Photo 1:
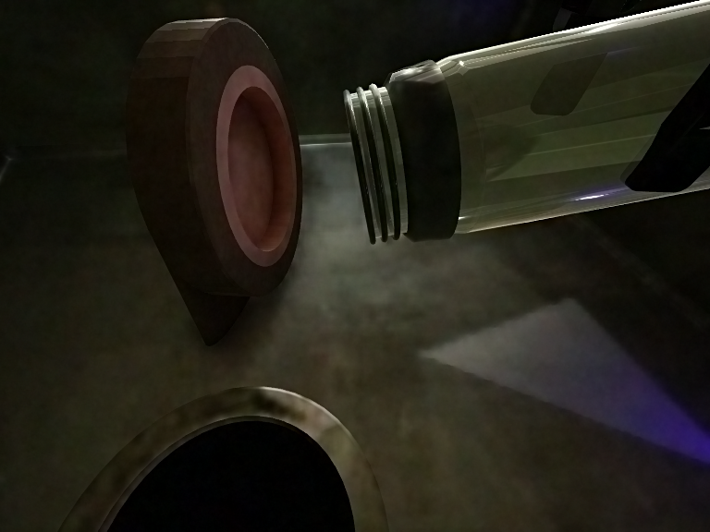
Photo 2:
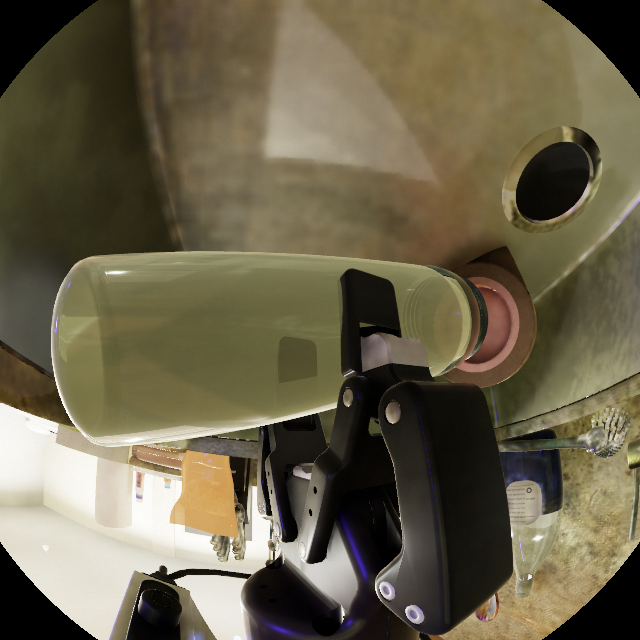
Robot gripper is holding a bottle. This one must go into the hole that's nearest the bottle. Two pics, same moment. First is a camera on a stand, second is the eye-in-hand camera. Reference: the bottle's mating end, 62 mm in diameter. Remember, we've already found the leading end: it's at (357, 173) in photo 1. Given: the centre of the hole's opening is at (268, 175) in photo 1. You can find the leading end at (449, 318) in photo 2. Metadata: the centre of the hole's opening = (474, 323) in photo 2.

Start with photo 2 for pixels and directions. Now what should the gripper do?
Tilt the bottle's back end 12° up in the image and 5° toward the camera, pivoting on its leading end. Shift the bottle 2 mm up in the image and 6 mm toward the camera. Then slide it straight in.
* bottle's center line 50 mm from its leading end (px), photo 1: (475, 149)
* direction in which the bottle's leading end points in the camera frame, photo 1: [-0.98, 0.18, 0.06]
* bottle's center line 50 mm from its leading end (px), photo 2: (403, 323)
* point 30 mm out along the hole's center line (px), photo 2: (460, 319)
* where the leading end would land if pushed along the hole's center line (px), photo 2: (467, 323)
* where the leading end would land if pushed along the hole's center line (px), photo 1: (273, 173)
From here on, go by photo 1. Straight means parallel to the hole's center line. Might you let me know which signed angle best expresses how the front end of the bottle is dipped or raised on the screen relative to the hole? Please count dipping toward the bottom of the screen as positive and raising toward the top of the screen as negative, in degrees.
+11°
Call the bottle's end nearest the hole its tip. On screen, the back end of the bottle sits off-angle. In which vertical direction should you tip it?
Down
